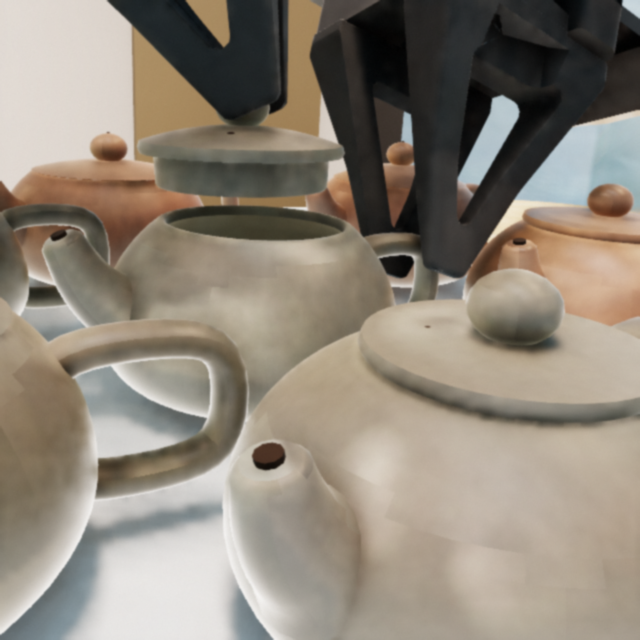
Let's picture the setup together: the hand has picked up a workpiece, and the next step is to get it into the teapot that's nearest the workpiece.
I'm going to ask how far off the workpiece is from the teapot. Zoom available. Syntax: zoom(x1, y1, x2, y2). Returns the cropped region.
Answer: zoom(60, 40, 420, 400)
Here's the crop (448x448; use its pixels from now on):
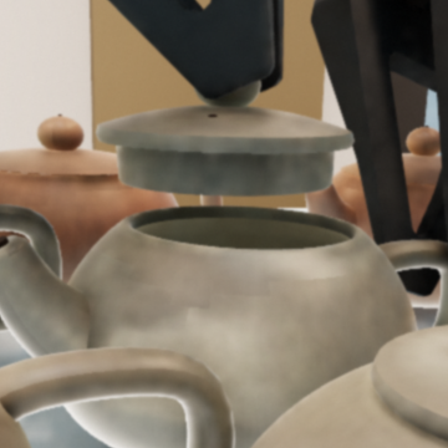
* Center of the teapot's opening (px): x=244, y=226
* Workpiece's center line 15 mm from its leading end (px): x=226, y=106
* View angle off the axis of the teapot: 80°
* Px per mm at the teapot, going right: 4.8
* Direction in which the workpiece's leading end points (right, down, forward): [-0.03, 0.95, 0.30]
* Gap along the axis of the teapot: 8.9 mm
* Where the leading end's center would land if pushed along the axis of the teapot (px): x=225, y=225

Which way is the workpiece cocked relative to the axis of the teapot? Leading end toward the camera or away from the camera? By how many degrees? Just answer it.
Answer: Toward, 1°

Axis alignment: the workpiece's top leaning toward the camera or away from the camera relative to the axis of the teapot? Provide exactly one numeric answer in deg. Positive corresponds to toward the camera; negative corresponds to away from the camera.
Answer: -1

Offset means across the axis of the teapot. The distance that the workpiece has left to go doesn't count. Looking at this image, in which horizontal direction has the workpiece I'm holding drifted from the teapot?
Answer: To the left.

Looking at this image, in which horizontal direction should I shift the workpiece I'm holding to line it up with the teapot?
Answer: To the right.
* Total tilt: 1°
